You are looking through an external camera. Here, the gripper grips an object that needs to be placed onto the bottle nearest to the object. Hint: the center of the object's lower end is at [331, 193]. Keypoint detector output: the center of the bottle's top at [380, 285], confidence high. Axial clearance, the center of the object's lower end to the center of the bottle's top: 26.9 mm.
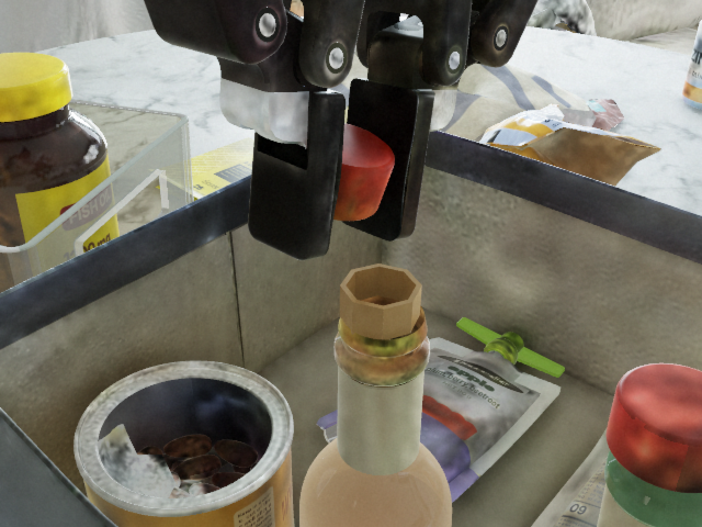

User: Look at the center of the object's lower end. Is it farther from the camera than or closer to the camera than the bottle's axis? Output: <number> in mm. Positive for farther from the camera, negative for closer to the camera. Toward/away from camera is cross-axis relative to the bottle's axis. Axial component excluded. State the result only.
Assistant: -1
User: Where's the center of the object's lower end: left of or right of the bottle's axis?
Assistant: left
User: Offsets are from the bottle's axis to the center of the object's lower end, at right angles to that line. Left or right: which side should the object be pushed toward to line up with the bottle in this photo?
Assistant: right
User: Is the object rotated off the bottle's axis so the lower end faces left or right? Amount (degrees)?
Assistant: 15° left
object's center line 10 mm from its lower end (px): [342, 156]
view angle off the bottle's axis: 56°
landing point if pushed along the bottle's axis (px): [331, 285]
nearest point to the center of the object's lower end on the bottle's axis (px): [384, 193]
